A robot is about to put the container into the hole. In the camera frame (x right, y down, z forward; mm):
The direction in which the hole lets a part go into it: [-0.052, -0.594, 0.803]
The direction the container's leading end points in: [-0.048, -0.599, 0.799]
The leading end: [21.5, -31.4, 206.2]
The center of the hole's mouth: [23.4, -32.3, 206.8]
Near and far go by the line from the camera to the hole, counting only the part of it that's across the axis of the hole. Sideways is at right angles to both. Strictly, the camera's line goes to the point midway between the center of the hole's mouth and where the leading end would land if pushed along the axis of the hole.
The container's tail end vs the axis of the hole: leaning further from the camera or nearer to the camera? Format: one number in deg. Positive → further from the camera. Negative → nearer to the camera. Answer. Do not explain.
0.3
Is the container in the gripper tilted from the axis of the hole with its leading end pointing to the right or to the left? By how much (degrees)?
0.3° right
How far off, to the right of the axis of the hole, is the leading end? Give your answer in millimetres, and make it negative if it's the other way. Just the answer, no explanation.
-2.0
